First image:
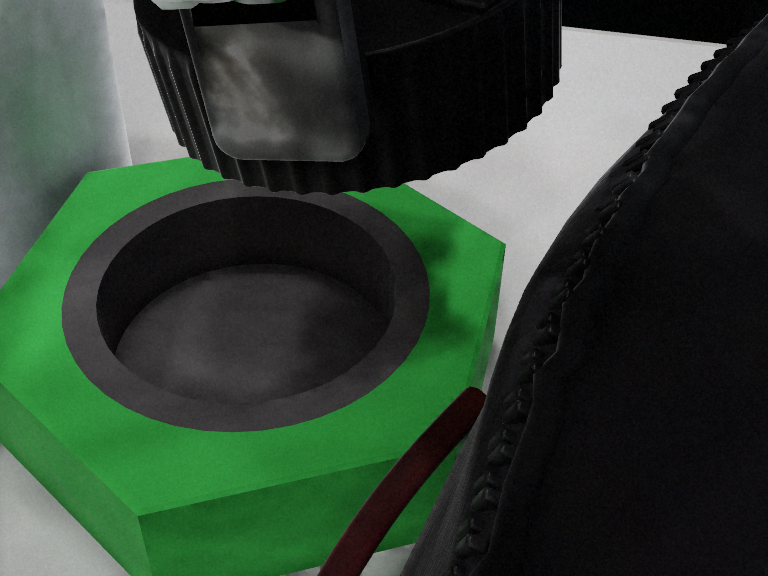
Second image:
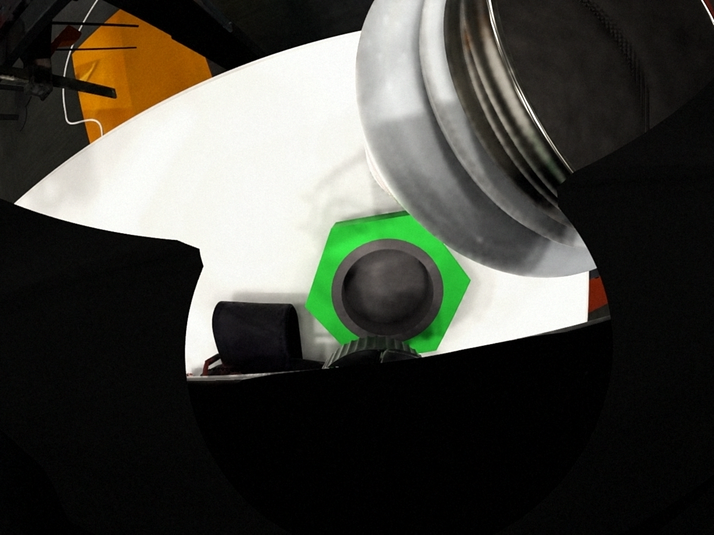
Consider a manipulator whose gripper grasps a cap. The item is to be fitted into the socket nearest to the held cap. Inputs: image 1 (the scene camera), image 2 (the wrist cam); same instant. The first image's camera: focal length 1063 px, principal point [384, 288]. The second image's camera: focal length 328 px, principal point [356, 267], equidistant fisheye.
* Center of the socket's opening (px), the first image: [248, 289]
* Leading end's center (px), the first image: [363, 80]
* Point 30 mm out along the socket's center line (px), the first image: [238, 188]
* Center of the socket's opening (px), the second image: [387, 294]
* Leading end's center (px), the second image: [375, 388]
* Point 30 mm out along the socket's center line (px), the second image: [389, 310]
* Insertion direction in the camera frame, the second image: [0.04, -0.27, 0.96]
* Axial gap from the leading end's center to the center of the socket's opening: 71.6 mm
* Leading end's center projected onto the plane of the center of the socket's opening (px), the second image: [375, 333]
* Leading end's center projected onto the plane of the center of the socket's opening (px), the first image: [362, 359]
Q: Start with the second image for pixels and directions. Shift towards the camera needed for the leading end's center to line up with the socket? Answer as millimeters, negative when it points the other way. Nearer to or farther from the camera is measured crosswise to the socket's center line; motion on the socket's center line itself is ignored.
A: 32.9
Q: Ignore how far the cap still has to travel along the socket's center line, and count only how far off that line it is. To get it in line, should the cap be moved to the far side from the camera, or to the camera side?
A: To the camera side, 32.9 mm.
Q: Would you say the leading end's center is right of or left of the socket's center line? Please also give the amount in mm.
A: Left, 11.7 mm
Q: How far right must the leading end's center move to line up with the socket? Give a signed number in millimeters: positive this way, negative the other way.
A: 11.7
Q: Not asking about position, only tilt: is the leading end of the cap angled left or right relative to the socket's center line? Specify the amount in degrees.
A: 0°
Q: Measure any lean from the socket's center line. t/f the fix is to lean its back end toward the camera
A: false
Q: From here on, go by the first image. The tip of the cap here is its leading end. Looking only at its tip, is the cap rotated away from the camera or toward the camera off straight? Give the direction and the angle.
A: Toward the camera, 3°
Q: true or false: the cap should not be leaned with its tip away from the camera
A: false
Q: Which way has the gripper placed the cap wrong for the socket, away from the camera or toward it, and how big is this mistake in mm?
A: Toward the camera, 24.2 mm.
